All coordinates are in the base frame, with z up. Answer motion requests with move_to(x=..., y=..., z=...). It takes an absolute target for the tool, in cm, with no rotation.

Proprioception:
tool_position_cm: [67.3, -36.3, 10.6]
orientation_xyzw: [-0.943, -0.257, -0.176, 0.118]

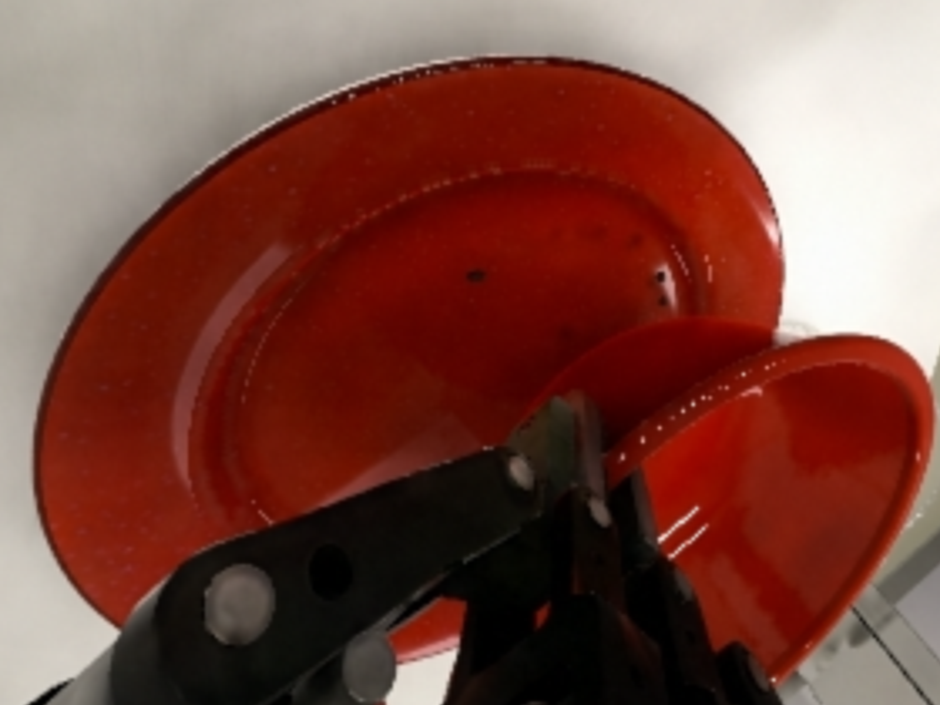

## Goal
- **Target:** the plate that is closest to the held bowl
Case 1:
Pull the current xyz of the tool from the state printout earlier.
[67.3, -36.3, 10.6]
